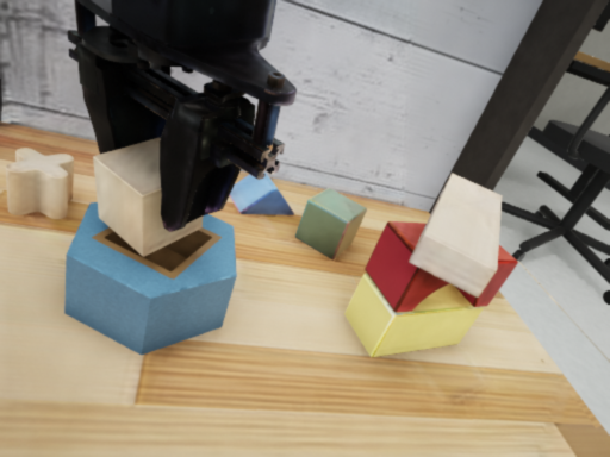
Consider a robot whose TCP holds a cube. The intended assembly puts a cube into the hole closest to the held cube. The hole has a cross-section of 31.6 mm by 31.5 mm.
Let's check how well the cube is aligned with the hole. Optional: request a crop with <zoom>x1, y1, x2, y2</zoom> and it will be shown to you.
<zoom>0, 100, 270, 370</zoom>
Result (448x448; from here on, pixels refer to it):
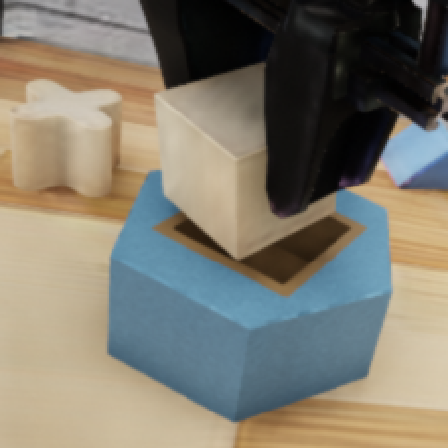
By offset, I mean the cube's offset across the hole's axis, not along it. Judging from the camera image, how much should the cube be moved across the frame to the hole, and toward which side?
4.7 mm toward the right
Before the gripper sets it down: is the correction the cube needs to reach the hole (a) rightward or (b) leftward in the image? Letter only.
a
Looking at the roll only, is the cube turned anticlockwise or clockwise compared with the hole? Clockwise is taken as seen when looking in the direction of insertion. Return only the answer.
Clockwise
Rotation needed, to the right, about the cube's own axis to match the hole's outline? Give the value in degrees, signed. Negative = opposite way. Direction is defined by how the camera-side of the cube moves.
+16.6
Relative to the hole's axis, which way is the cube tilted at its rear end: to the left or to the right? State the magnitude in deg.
Left, 5.8 degrees
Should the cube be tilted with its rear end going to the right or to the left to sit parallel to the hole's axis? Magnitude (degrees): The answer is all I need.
Right, 5.8 degrees
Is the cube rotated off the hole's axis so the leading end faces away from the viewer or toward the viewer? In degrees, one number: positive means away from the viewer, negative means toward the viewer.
+6.2
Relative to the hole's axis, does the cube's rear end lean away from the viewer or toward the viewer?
Toward
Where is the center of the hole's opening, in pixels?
(267, 227)
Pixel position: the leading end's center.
(251, 204)
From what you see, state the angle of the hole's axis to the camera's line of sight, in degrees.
54.0 degrees
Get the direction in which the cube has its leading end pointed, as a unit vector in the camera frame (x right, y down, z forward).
[-0.22, 0.76, 0.62]
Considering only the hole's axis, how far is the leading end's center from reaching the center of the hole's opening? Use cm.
0.46 cm
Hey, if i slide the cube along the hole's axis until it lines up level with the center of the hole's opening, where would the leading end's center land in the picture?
(249, 219)
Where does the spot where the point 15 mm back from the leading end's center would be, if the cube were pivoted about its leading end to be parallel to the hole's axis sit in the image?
(259, 154)
